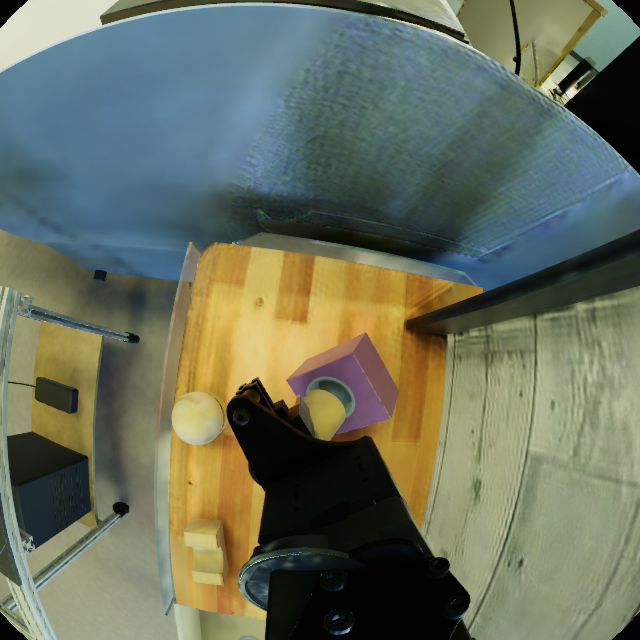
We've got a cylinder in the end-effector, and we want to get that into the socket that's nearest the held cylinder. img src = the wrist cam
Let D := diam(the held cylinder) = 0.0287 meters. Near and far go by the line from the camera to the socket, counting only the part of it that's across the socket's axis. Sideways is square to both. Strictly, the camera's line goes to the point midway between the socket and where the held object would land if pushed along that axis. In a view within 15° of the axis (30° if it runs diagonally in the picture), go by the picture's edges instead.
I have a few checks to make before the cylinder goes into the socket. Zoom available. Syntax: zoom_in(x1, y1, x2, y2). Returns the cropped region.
zoom_in(280, 350, 380, 450)
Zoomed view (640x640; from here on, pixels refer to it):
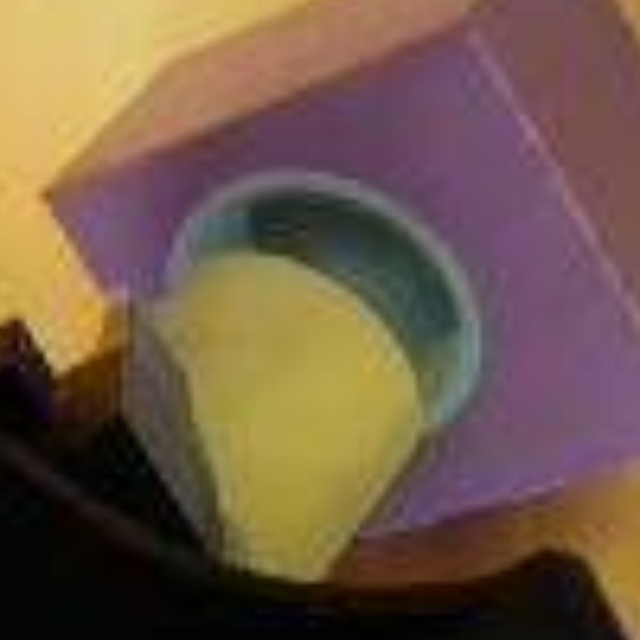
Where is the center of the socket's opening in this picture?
[320, 315]
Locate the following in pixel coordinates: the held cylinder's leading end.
[290, 370]
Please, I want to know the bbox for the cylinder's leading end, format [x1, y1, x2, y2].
[166, 252, 420, 481]
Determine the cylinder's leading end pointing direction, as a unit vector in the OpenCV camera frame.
[0.49, -0.38, 0.78]
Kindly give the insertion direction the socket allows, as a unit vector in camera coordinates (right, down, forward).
[0.37, -0.31, 0.88]
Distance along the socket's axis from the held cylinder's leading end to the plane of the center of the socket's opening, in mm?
7 mm
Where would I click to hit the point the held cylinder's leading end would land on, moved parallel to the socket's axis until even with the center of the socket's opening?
[314, 332]
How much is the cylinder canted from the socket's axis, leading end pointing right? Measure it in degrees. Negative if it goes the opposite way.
5
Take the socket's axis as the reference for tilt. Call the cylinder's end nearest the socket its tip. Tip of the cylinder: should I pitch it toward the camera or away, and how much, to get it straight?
Away, 8°
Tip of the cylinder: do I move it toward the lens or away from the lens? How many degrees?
Away from the lens, 8°
